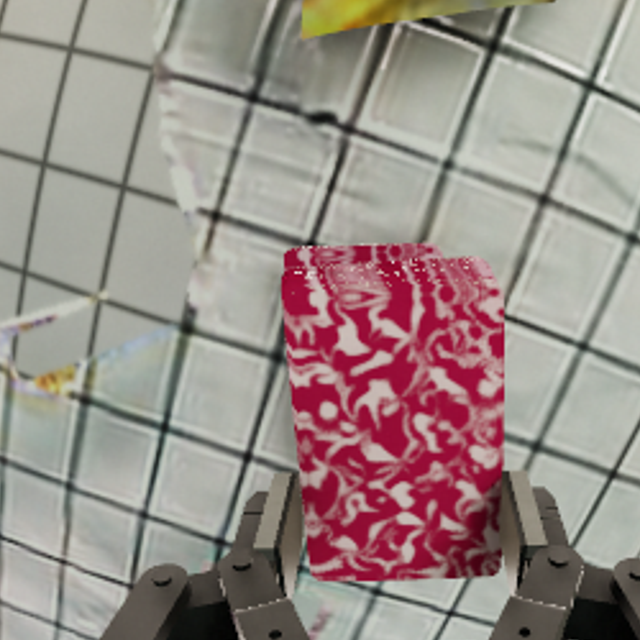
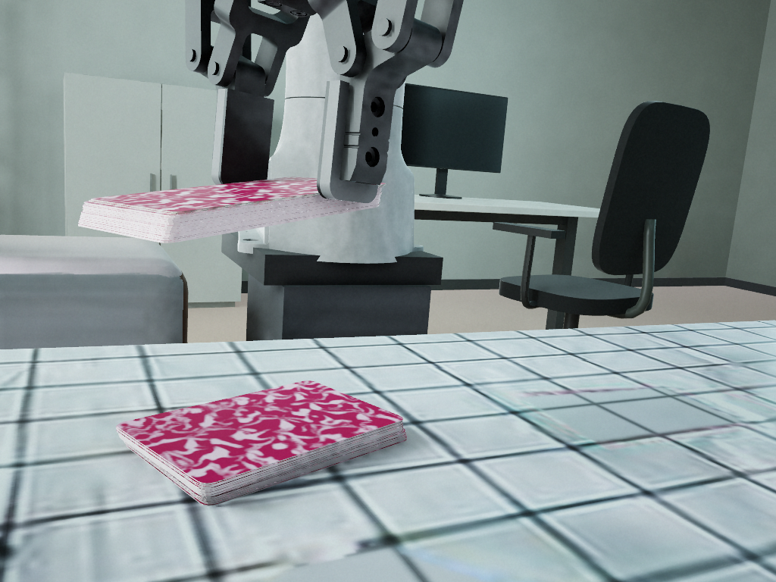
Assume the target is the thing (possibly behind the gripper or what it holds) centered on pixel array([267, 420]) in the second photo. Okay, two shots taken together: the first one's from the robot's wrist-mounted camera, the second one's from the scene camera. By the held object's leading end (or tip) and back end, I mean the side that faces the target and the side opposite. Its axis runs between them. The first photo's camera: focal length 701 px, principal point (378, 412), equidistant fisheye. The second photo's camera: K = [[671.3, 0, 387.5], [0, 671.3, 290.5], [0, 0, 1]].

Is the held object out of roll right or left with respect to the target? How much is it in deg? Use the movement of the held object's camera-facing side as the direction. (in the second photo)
right, 1 deg
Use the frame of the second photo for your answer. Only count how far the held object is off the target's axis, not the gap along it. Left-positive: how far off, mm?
13 mm
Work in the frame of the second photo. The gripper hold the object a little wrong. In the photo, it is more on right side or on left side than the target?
Left side
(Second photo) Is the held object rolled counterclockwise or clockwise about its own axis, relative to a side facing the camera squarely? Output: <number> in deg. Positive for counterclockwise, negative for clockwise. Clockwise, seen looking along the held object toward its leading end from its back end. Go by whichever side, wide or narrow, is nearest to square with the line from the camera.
35
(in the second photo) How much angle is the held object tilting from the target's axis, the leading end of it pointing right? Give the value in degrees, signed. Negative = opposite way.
6
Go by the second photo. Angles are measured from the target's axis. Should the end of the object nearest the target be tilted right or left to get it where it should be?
left
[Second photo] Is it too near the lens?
No
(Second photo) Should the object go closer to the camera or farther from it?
Closer
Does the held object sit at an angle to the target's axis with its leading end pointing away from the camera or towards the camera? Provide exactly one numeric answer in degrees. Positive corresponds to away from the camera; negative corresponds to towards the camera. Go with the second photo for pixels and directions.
4
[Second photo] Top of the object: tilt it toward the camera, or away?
Away
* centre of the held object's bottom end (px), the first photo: (394, 415)
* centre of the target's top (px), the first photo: (365, 357)
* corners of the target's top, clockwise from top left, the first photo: (281, 248), (438, 241), (443, 457), (302, 460)
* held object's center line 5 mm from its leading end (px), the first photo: (394, 421)
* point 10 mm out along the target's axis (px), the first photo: (364, 366)
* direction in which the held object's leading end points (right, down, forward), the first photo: [0.03, -0.28, 0.96]
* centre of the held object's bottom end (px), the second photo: (237, 215)
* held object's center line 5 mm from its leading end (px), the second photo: (236, 200)
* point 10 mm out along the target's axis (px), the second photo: (269, 394)
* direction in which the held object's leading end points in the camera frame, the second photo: [0.03, 0.97, 0.26]
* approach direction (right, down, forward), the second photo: [-0.07, 0.98, 0.18]
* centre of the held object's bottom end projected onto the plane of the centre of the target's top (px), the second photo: (230, 414)
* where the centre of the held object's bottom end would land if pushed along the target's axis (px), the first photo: (398, 338)
